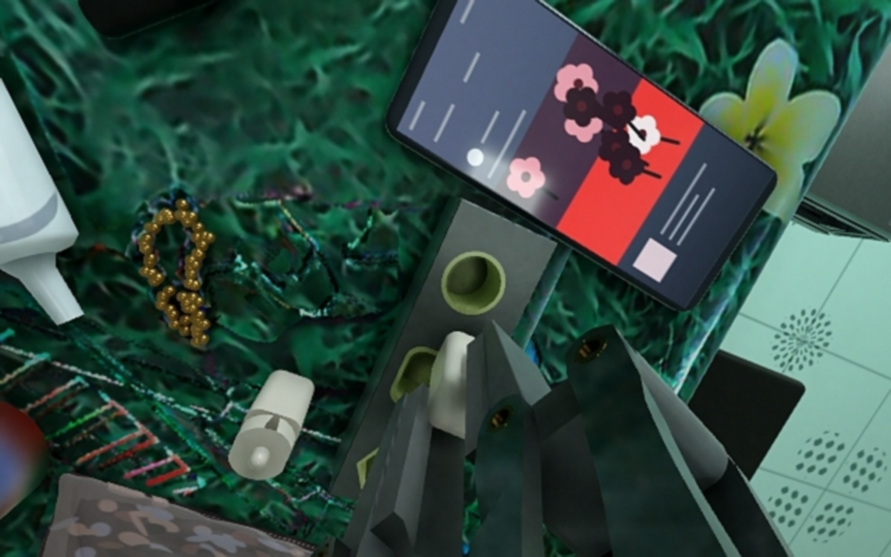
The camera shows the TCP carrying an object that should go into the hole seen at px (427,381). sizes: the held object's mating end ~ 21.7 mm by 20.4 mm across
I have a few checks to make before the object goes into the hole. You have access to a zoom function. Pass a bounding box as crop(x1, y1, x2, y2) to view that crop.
crop(330, 200, 570, 440)
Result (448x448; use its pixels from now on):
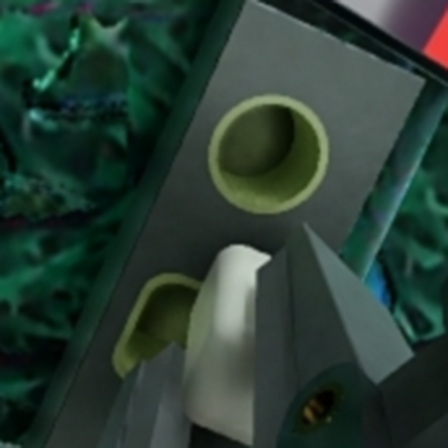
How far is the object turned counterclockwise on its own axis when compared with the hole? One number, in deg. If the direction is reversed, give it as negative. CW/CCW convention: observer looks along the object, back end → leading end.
1
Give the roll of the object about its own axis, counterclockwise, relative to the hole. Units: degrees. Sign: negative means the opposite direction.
1
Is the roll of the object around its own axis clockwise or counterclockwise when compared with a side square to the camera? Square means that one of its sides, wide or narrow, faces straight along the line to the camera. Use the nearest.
clockwise
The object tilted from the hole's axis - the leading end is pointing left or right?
right
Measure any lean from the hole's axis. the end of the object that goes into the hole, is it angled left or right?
right
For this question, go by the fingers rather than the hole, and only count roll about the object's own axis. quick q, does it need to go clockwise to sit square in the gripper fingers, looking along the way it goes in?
yes
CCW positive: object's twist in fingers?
+23°
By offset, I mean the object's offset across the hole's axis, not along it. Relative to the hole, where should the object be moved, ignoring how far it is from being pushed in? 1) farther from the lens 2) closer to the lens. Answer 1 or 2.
1
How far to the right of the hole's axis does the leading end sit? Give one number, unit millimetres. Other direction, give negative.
15.5
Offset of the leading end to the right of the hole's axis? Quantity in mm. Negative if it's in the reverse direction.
15.5
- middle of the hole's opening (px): [182, 338]
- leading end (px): [248, 300]
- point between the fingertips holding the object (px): [254, 349]
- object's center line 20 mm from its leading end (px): [251, 349]
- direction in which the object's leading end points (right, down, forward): [0.01, -0.25, 0.97]
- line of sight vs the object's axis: 26 degrees
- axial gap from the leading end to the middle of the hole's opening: 3.3 mm
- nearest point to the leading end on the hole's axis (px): [184, 346]
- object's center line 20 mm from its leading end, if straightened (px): [268, 347]
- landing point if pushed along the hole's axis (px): [245, 293]
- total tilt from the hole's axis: 9 degrees
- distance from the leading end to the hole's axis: 16.5 mm
